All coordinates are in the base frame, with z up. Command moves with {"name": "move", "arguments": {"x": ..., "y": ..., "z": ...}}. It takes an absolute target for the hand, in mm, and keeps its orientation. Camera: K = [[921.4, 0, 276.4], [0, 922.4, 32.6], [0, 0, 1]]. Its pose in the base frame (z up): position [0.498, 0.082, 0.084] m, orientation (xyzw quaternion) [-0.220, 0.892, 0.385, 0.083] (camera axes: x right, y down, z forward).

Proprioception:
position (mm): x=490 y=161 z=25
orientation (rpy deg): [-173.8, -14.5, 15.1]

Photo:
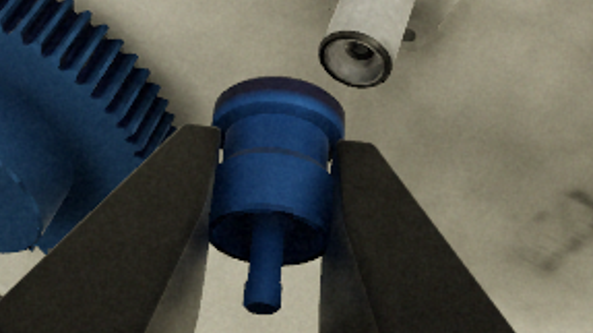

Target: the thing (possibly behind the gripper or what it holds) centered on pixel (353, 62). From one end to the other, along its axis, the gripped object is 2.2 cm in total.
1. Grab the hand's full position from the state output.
x=490 y=161 z=25
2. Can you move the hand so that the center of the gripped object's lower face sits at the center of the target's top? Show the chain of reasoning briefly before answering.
Now at x=490 y=161 z=25
Move by x=-5 y=-5 z=-7
x: 490 - 5 = 485
y: 161 - 5 = 156
z: 25 - 7 = 18
Final answer: {"name": "move", "arguments": {"x": 485, "y": 156, "z": 18}}
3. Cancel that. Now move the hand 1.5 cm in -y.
{"name": "move", "arguments": {"x": 490, "y": 146, "z": 25}}
